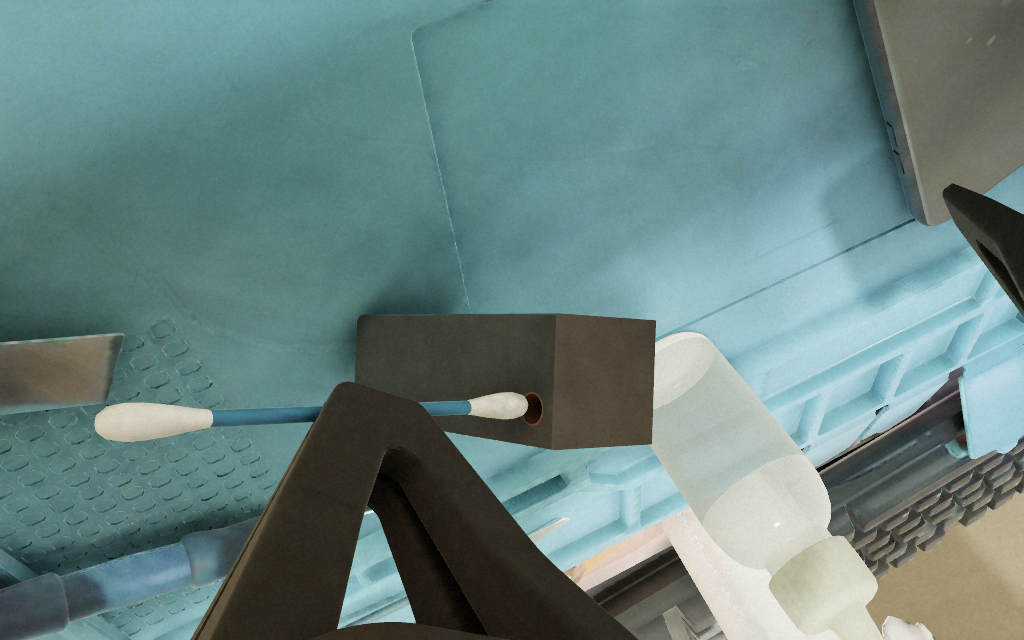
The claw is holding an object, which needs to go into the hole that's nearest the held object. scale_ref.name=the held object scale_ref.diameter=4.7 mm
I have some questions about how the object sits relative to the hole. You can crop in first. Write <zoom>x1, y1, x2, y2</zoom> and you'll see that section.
<zoom>370, 310, 570, 510</zoom>
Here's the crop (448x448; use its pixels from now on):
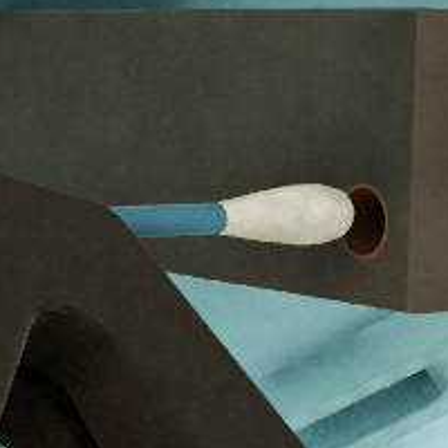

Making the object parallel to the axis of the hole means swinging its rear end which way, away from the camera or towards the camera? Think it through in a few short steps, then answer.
If it were straight, the object would be seen about 50° from end-on
It's seen about 42° from end-on
Its rear end leans 50 - 42 = 8° towards the camera, so its leading end points away from the camera
=> Away
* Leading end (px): [346, 212]
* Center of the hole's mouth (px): [362, 221]
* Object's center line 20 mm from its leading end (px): [162, 220]
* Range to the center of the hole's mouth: 16.5 cm
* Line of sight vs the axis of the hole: 49°
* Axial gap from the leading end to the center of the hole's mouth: 1.7 mm
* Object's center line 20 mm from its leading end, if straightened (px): [141, 216]
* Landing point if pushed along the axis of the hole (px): [362, 212]
